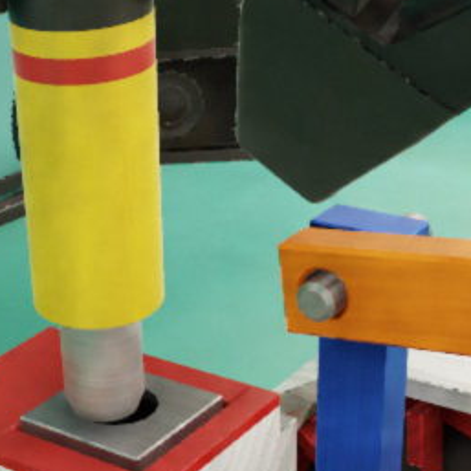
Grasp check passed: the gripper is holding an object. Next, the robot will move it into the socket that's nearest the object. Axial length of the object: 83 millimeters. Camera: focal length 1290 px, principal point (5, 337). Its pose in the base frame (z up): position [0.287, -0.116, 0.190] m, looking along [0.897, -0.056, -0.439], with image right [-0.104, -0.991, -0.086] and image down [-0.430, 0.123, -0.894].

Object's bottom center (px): (105, 404)
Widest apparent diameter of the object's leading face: 72 px
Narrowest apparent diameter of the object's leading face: 38 px
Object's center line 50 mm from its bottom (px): (88, 136)
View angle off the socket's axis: 60.6 degrees
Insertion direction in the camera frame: [0.09, 0.89, 0.44]
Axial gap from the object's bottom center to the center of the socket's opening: 1 mm
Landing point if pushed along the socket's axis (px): (105, 410)
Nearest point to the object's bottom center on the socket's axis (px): (116, 397)
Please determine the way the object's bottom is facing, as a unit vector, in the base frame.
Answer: [0.04, -0.01, -1.00]
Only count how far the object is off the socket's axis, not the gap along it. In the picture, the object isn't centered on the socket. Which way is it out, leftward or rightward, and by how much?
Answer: Leftward, 2 mm
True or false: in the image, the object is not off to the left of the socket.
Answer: False
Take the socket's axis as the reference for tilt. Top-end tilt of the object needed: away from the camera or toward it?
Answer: The top end needs tilting 2.6° away from the camera.
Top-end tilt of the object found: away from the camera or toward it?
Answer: The top end is tilted 2.6° toward the camera.
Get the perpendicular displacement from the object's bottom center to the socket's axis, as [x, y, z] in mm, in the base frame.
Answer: [1.9, -2.4, 0.0]
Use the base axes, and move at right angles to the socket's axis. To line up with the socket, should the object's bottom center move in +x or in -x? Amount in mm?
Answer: +x, 2 mm
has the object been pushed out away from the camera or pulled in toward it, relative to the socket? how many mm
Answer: pulled in toward the camera, 2 mm
